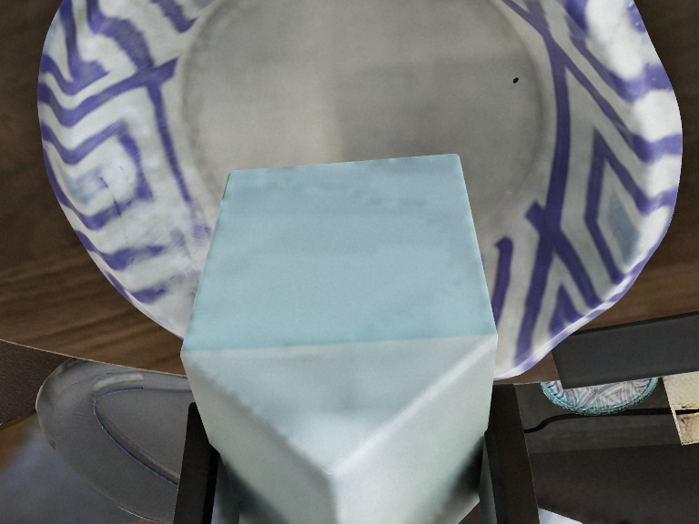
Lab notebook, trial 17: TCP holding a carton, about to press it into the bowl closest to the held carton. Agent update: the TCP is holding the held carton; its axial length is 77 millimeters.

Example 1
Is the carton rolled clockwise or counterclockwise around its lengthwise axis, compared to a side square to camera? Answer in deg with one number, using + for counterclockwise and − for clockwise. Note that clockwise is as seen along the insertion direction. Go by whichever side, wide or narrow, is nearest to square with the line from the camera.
5

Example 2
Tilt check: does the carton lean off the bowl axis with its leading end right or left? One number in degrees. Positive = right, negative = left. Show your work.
Leading end at [353, 249]
50 mm back along its center line: [350, 421]
If it were straight, that would be at [321, 421]
The difference has a component of 28.2 px right
At about 5.39 px/mm, that's 28.2 / 5.39 = 5.2 mm
Its back end leans asin(5.2 / 50) = 6° that way, so its leading end points left
=> -6

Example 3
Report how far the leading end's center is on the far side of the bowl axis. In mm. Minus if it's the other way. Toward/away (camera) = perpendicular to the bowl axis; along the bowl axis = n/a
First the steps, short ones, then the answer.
Leading end at [353, 249], bowl at [343, 216]
Gap along the axis ≈ 5.1 mm
Pushed straight in, it lands at [355, 236]
Its miss has a component of 17.4 px farther from the camera
Scale that way ≈ 3.21 px/mm
Offset = 17.4 / 3.21 = 5.4 mm
=> 5.4

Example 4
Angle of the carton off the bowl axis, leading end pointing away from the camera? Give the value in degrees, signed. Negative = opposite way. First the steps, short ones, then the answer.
Leading end at [353, 249]
50 mm back along its center line: [350, 421]
If it were straight, that would be at [321, 421]
The difference has a component of 3.6 px closer to the camera
At about 3.2 px/mm, that's 3.6 / 3.2 = 1.1 mm
Its back end leans asin(1.1 / 50) = 1° that way, so its leading end points farther from the camera
=> 1
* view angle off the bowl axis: 38 degrees
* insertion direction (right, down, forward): [0.12, -0.65, 0.75]
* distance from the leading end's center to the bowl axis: 6.7 mm
